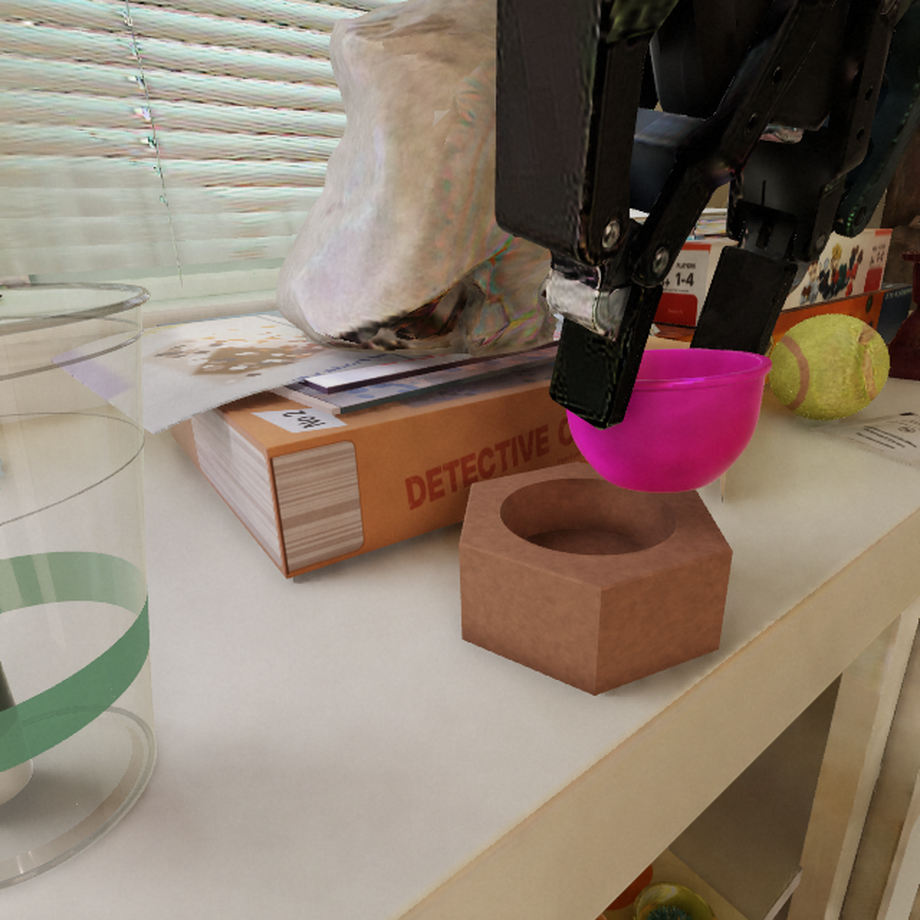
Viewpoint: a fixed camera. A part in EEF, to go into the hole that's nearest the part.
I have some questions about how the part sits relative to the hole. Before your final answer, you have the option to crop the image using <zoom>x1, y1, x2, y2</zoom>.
<zoom>330, 170, 870, 710</zoom>
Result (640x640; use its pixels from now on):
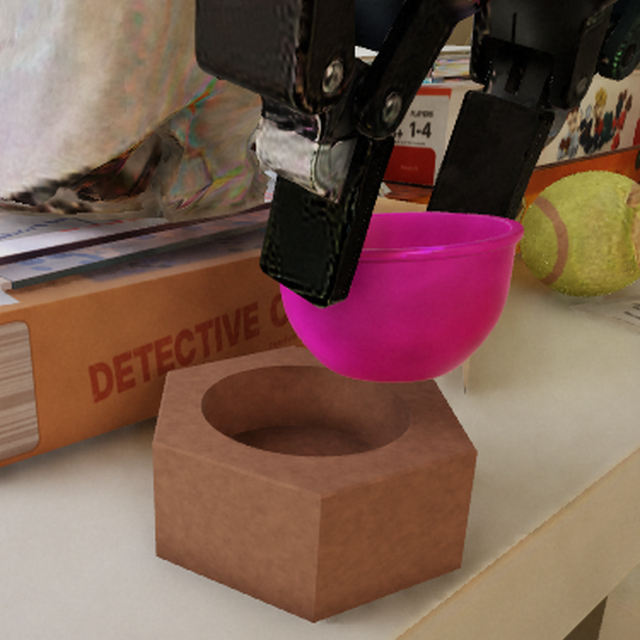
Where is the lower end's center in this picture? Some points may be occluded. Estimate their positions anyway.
[389, 361]
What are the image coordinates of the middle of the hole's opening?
[303, 405]
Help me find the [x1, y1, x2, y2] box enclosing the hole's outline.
[200, 365, 411, 456]
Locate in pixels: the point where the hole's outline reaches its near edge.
[294, 455]
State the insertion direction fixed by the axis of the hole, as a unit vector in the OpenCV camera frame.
[0.03, 0.93, 0.36]
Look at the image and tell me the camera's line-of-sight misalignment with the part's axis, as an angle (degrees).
72
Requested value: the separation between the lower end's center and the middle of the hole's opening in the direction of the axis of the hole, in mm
14
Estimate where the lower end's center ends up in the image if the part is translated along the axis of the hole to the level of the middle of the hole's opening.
[384, 410]
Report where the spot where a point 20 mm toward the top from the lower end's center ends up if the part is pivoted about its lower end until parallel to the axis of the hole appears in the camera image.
[396, 287]
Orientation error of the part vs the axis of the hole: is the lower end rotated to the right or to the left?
Right
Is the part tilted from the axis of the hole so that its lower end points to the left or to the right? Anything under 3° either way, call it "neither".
Right
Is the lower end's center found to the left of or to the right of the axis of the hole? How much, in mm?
21 mm right
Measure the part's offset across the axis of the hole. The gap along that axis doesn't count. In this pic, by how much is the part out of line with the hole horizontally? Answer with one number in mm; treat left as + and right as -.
-21 mm
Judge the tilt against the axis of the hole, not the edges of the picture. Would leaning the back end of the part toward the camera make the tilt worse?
No
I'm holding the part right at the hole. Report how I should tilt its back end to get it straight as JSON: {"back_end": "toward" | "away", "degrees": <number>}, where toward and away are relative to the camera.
{"back_end": "toward", "degrees": 4}
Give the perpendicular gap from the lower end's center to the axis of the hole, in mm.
21
